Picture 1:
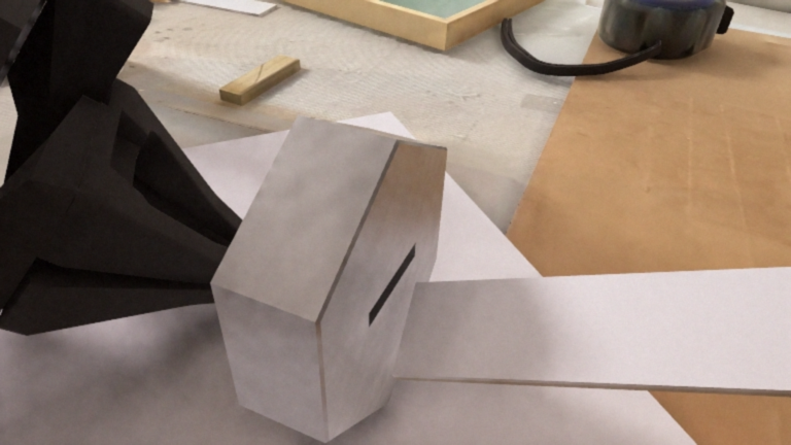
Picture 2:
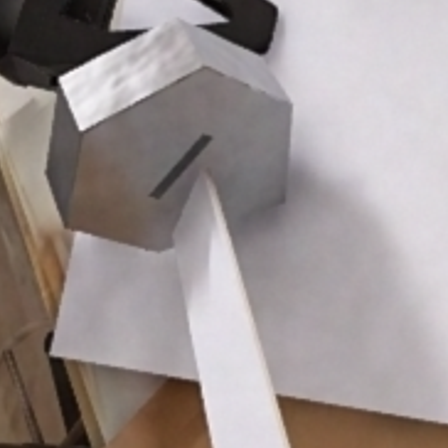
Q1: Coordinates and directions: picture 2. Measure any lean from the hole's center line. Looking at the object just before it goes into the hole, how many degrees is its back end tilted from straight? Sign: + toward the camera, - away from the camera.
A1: +21°

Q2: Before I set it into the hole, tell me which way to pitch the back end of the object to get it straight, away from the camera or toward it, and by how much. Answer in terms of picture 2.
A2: Away from the camera by 21°

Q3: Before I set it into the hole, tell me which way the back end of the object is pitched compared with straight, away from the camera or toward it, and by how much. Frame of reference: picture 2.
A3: Toward the camera by 21°

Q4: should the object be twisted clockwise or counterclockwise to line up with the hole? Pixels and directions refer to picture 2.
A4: clockwise

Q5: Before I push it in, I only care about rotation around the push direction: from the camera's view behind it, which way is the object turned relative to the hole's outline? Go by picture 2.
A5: Counterclockwise

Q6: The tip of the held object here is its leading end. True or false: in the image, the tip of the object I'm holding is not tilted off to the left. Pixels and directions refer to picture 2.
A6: True

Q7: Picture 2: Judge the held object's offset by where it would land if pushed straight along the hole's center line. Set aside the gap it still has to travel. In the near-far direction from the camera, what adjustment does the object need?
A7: Move it nearer the camera.

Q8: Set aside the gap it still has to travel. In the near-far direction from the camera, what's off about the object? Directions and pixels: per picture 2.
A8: It's too far from the camera.

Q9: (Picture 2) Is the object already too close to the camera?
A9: No
